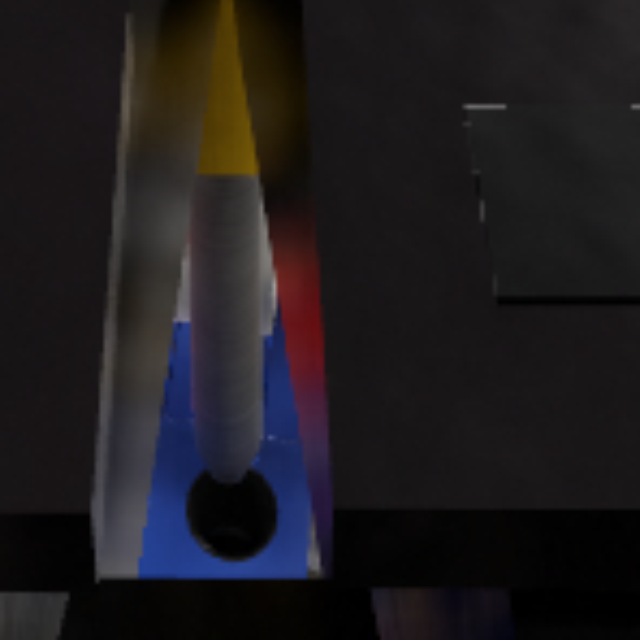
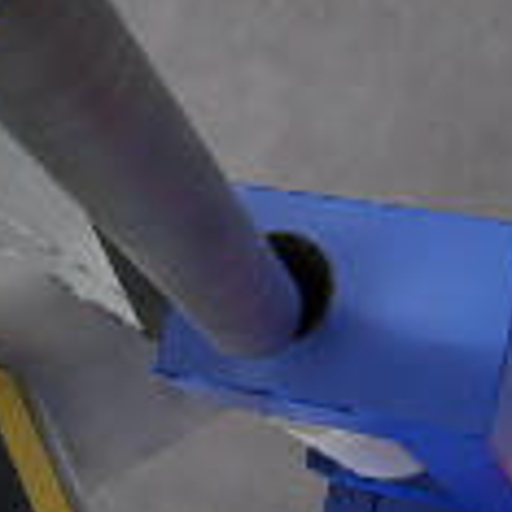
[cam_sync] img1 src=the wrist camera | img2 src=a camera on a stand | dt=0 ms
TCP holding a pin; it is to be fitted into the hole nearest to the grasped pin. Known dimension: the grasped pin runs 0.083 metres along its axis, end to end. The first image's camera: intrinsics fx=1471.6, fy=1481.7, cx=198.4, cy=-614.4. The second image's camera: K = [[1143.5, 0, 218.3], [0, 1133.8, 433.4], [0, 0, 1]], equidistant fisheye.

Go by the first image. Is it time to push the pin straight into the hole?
Not yet. Swing the pin's upper end 3 degrees right and 2 degrees away from the camera, pivoting on its bottom. Shift the pin 1 mm right and 4 mm toward the camera. Then slide it straight in.
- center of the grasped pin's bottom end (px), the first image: (228,463)
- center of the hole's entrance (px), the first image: (231,510)
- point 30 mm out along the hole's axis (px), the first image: (247,301)
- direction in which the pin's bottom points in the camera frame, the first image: [0.02, 0.91, 0.41]
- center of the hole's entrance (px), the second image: (273,289)
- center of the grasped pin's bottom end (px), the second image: (268,332)
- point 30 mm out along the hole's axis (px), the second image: (100,112)
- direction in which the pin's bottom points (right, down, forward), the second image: [0.28, 0.22, 0.94]
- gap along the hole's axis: 1 mm
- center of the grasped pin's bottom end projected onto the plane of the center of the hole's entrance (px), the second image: (273,337)
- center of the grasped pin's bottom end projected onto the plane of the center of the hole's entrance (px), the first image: (227,471)
